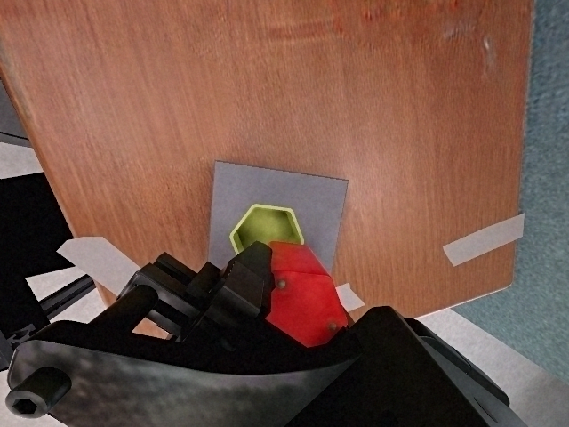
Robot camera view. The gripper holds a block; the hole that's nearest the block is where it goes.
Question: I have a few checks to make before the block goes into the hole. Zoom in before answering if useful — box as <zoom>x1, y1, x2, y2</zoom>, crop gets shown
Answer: <zoom>180, 150, 400, 370</zoom>
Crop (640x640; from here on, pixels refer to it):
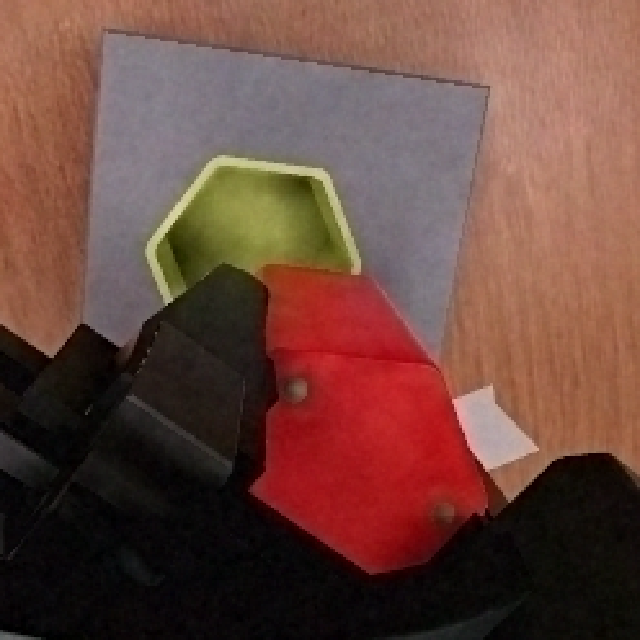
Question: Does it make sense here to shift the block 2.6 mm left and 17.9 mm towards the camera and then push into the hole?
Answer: Not yet. Tilt the block's back end 4° right and 4° away from the camera, pivoting on its leading end. Then make that move, and guide it straight in.
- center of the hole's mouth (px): [254, 260]
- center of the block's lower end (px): [301, 362]
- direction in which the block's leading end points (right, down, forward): [-0.09, -0.13, 0.99]
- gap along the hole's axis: 16.9 mm
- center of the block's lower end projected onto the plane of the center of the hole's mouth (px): [288, 326]
